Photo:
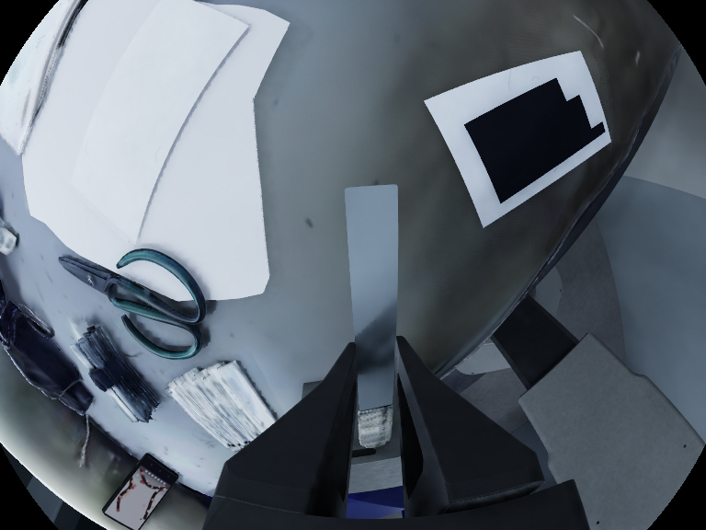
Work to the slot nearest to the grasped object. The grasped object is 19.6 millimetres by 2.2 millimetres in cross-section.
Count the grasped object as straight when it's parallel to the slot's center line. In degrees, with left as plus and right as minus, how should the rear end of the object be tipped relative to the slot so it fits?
+9°
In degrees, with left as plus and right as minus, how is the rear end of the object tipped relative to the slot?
-9°
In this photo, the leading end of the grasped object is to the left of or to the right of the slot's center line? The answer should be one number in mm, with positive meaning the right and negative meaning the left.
+11.8
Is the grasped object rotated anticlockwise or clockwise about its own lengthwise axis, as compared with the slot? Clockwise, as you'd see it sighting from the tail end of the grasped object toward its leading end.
anticlockwise
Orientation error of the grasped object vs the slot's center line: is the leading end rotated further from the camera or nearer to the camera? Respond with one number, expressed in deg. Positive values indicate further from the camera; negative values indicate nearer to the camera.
+3
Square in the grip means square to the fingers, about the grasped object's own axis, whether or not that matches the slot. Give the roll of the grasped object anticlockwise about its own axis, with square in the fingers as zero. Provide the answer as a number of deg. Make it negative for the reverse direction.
+14
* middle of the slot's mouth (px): (358, 453)
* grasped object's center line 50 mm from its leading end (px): (375, 400)
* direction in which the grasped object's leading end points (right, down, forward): [0.05, 0.91, 0.40]
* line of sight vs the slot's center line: 29°
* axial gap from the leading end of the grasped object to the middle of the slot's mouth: 3.1 mm
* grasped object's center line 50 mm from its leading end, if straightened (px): (359, 400)
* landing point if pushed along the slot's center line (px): (376, 448)
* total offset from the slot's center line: 11.8 mm
